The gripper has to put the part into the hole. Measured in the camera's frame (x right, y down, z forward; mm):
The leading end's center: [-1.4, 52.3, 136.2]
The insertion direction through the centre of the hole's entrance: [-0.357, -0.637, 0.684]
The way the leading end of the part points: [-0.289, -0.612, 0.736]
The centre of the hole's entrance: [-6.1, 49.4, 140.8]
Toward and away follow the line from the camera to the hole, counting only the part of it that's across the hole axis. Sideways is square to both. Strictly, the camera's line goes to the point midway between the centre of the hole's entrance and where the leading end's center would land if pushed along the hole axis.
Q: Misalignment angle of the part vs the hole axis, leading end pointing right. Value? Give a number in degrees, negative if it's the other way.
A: 4

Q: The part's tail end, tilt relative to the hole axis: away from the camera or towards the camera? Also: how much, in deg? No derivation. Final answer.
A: Towards, 4°

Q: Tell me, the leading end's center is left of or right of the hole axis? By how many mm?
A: Right, 3 mm

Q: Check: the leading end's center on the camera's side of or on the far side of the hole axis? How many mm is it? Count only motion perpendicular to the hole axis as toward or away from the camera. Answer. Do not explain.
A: Camera's side, 1 mm
